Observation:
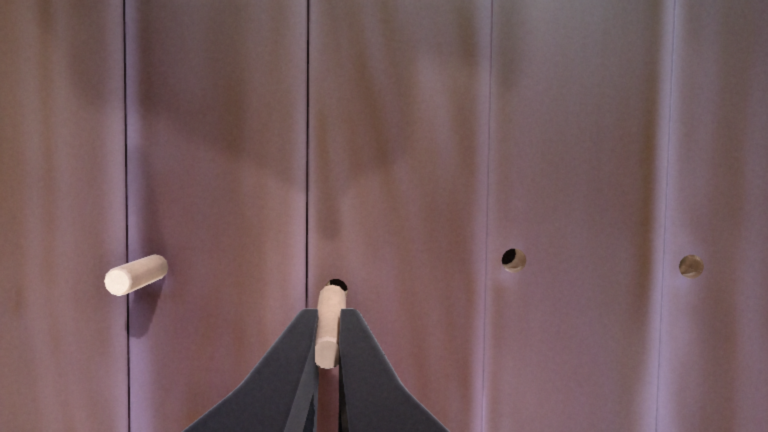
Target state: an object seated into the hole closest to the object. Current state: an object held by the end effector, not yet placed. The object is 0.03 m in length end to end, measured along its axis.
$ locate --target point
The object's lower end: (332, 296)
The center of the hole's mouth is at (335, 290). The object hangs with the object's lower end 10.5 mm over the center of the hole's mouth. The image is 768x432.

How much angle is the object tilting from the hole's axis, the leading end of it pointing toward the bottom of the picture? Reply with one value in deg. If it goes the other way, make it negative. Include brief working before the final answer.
Leading end at (332, 296)
30 mm back along its center line: (327, 354)
If it were straight, that would be at (313, 333)
The difference has a component of 20.8 px toward the bottom of the picture
At about 6.14 px/mm, that's 20.8 / 6.14 = 3.4 mm
Its back end leans asin(3.4 / 30) = 7° that way, so its leading end points toward the top of the picture
Answer: -7
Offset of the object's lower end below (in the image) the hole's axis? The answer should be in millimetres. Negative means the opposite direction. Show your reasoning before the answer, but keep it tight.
Leading end at (332, 296), hole at (335, 290)
Gap along the axis ≈ 10.5 mm
Pushed straight in, it lands at (337, 287)
Its miss has a component of 3.3 px toward the top of the picture
Scale that way ≈ 4.42 px/mm
Offset = 3.3 / 4.42 = 0.7 mm
Answer: -0.7
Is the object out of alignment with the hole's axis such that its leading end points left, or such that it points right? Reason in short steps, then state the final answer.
Leading end at (332, 296)
30 mm back along its center line: (327, 354)
If it were straight, that would be at (313, 333)
The difference has a component of 13.9 px right
At about 6.23 px/mm, that's 13.9 / 6.23 = 2.2 mm
Its back end leans asin(2.2 / 30) = 4° that way, so its leading end points left
Answer: Left
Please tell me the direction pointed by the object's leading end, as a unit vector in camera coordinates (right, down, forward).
[-0.05, -0.18, 0.98]
